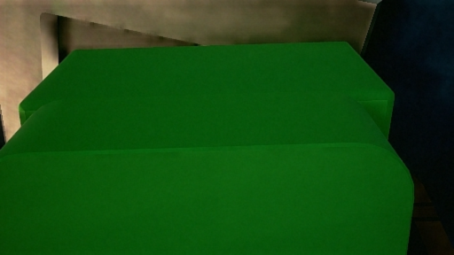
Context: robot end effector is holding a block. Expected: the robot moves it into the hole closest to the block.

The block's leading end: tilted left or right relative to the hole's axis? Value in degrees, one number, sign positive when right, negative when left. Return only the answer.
-5
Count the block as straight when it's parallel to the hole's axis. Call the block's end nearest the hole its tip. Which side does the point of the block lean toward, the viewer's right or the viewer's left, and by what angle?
The viewer's left, 5°
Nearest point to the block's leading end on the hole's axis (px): [136, 166]
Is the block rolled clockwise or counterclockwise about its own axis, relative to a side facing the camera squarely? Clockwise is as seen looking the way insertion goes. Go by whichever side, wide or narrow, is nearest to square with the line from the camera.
Counterclockwise
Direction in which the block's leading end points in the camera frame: [-0.01, -0.40, 0.92]
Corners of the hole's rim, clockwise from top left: [28, 9], [290, 62], [250, 230], [48, 185]
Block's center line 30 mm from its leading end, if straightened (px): [180, 252]
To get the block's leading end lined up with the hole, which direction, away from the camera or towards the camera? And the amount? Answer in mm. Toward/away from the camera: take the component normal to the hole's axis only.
Away, 10.6 mm
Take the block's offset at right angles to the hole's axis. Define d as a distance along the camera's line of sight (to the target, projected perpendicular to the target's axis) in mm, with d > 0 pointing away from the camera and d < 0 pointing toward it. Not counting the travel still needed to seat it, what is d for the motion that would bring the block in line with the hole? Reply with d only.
10.6
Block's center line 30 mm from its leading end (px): [206, 229]
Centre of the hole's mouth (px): [152, 132]
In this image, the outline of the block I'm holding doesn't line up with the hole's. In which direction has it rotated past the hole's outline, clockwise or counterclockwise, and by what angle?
Counterclockwise, 10°.
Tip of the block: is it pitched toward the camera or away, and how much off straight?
Away, 16°
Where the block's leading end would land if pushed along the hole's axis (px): [219, 128]
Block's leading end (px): [209, 162]
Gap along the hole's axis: 15.1 mm
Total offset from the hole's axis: 20.4 mm
